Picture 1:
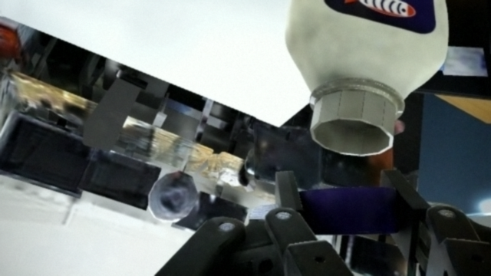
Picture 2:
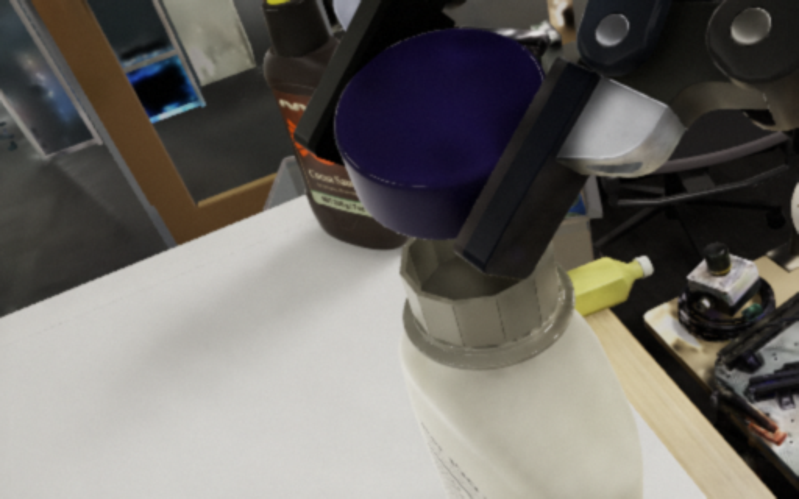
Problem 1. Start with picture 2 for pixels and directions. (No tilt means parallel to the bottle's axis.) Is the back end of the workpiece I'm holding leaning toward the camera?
Yes.
